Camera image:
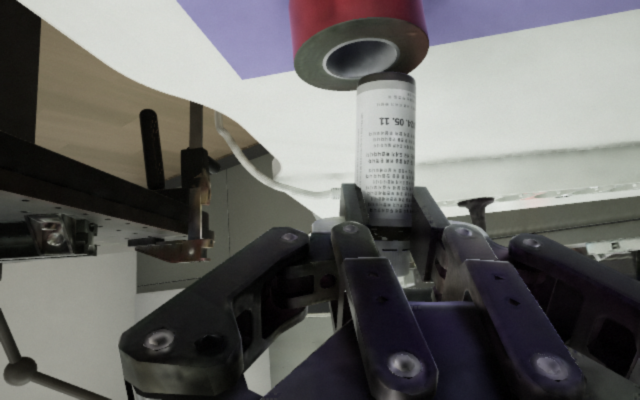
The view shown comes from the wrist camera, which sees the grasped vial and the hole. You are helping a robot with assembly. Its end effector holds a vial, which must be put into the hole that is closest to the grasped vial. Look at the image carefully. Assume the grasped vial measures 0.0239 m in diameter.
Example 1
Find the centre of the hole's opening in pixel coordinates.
[361, 60]
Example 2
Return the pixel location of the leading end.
[386, 80]
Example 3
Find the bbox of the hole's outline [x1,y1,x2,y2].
[326, 40, 395, 77]
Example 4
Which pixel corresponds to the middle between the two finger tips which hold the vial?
[381, 207]
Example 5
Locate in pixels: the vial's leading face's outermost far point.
[387, 89]
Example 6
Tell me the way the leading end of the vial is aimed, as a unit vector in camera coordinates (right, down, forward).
[0.03, -1.00, 0.04]
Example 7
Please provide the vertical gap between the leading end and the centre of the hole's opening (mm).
4.2 mm
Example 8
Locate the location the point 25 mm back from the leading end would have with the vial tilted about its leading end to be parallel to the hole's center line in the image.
[393, 138]
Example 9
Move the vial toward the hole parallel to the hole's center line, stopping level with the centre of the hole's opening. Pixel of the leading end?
[385, 70]
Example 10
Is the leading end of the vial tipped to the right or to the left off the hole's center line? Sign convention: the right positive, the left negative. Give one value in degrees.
8
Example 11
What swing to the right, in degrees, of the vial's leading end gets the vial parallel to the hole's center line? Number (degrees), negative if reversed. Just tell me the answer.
-8
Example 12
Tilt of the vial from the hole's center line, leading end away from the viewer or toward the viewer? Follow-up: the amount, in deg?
Toward, 8°
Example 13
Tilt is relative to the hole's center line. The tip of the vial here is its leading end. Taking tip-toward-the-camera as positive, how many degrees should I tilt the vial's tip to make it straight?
-8 degrees
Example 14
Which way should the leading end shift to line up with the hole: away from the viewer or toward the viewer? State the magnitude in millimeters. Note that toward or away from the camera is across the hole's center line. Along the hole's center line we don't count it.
Toward, 11.4 mm
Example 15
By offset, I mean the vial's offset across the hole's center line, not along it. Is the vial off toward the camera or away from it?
away
